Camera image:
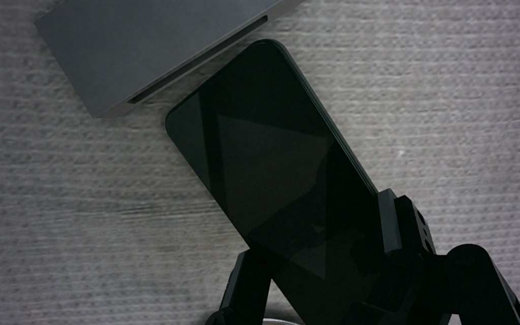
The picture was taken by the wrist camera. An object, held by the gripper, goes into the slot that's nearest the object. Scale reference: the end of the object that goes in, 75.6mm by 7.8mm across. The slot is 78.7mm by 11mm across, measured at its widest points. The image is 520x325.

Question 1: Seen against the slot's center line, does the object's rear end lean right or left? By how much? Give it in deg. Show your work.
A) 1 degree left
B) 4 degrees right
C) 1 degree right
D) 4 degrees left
Leading end at (209, 78)
50 mm back along its center line: (269, 165)
If it were straight, that would be at (262, 170)
The difference has a component of 8.1 px right
At about 2.06 px/mm, that's 8.1 / 2.06 = 3.9 mm
Its rear end leans asin(3.9 / 50) = 4° that way, so its leading end points left
=> B
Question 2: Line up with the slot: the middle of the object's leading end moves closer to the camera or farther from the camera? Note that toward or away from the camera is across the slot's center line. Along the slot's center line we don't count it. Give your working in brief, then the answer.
Leading end at (209, 78), slot at (197, 61)
Gap along the axis ≈ 11.1 mm
Pushed straight in, it lands at (197, 58)
Its miss has a component of 2.9 px closer to the camera
Scale that way ≈ 0.59 px/mm
Offset = 2.9 / 0.59 = 4.9 mm
=> Farther
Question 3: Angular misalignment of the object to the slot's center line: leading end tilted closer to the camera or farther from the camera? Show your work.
If it were straight, the object would be seen about 78° from end-on
It's seen about 82° from end-on
Its rear end leans 82 - 78 = 4° farther from the camera, so its leading end points closer to the camera
=> Closer
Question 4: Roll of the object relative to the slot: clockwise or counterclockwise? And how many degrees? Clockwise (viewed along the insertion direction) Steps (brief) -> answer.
Across its leading end, its midline runs from (166, 114) to (261, 35)
Matched to the slot, that would run from (155, 118) to (266, 37)
So it's rolled about 22° counterclockwise
=> Counterclockwise, 22 degrees
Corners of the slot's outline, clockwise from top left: (125, 102), (267, 13), (268, 20), (134, 104)
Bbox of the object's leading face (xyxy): [162, 35, 264, 116]
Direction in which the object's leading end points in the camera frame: [-0.57, -0.81, -0.14]
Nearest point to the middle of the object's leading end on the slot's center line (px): (209, 81)
